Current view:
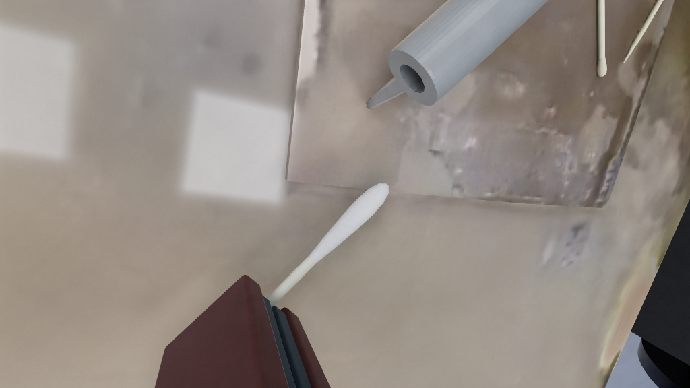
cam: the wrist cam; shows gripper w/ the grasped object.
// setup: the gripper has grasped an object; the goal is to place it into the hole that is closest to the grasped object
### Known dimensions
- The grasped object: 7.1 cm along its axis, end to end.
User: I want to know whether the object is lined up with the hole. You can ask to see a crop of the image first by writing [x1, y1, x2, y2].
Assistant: [200, 20, 550, 370]
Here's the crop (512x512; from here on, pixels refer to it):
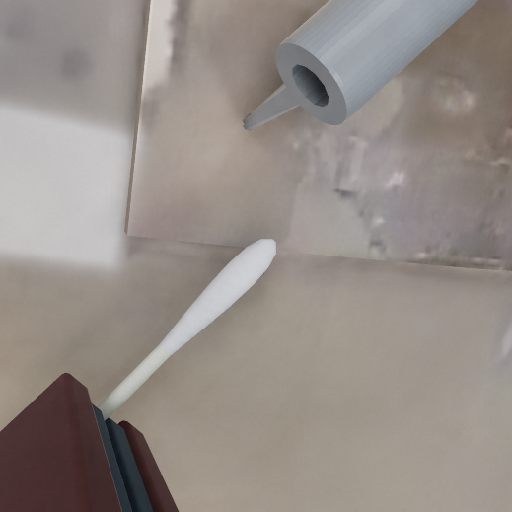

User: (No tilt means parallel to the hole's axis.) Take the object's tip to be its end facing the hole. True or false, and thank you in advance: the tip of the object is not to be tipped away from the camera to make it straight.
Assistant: True

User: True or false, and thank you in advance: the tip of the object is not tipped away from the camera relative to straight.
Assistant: False

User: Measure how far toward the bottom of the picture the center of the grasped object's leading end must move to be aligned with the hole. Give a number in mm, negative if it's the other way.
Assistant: -12

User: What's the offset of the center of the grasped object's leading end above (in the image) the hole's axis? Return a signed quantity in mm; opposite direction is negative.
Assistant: -12

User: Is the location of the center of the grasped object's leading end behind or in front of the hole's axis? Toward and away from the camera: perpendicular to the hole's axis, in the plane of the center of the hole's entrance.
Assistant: Behind

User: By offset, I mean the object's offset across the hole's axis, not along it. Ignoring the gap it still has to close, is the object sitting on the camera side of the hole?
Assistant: No

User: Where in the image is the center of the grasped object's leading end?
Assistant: (273, 241)

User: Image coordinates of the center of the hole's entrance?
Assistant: (310, 86)

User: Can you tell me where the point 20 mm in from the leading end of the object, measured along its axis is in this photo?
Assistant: (177, 337)

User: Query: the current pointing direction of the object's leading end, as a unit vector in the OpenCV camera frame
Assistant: [0.70, -0.69, 0.15]

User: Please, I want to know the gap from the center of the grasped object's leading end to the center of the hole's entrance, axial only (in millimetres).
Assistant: 14 mm

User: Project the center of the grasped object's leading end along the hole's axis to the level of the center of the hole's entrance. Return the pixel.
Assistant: (340, 179)
